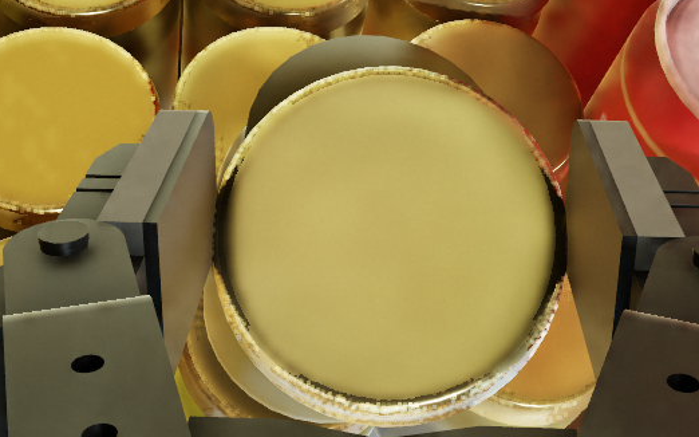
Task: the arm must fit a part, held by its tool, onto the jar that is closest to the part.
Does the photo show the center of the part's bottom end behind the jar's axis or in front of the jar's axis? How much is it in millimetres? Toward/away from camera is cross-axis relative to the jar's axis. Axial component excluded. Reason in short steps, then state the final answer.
Leading end at (388, 246), jar at (379, 145)
Gap along the axis ≈ 7.0 mm
Pushed straight on, it lands at (380, 266)
Its miss has a component of 111.6 px toward the viewer
Scale that way ≈ 5.65 px/mm
Offset = 111.6 / 5.65 = 19.8 mm
Answer: in front, 19.8 mm

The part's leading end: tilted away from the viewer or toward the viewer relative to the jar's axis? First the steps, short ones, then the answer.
If it were straight, the part would be seen about 27° from end-on
It's seen about 13° from end-on
Its tail end leans 27 - 13 = 14° toward the viewer, so its leading end points away from the viewer
Answer: away

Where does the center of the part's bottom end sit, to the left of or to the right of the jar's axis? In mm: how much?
right, 6.8 mm

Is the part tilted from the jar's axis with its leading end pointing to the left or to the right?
right
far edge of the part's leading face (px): (442, 91)
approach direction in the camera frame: [-0.15, 0.51, 0.85]
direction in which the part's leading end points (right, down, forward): [0.02, 0.34, 0.94]
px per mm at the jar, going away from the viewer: 5.3
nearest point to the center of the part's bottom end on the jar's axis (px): (387, 124)
